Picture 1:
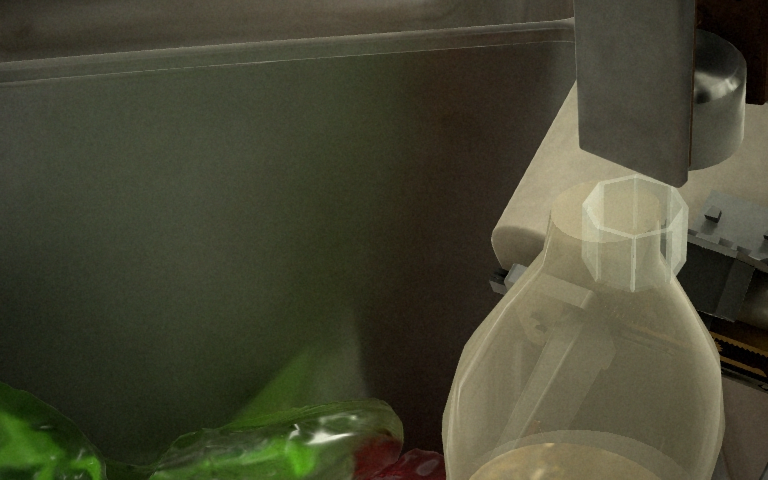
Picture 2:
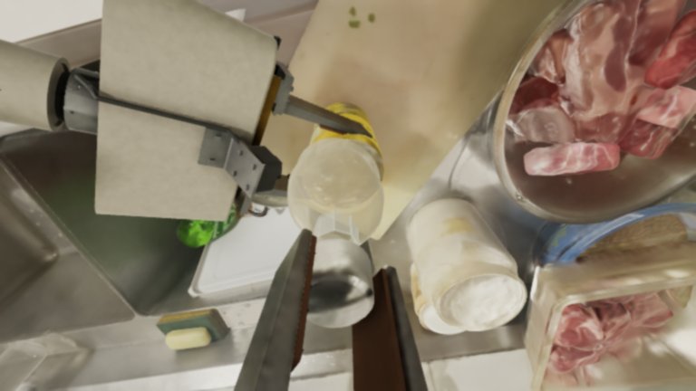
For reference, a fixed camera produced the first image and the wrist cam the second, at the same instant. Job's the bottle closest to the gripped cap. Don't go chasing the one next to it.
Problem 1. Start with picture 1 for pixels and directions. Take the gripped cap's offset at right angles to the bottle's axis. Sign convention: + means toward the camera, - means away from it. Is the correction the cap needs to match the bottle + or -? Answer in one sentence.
The correction is -.
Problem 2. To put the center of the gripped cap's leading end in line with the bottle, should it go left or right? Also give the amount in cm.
Left, 0.90 cm
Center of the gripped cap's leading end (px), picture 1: [677, 132]
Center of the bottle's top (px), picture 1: [635, 205]
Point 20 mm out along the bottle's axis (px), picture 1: [637, 136]
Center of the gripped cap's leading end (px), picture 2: [335, 266]
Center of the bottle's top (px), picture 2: [335, 247]
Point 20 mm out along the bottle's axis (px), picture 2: [334, 277]
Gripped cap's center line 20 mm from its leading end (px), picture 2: [333, 305]
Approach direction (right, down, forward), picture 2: [-0.01, -0.50, 0.86]
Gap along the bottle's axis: 2.22 cm
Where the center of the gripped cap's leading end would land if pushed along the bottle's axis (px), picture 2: [336, 233]
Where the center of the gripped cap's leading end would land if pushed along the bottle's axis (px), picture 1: [674, 209]
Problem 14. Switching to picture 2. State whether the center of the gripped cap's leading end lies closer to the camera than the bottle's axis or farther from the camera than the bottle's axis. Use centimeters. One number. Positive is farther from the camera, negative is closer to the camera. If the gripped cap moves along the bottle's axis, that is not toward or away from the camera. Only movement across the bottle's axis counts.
-0.90
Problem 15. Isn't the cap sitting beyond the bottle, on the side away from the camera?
No
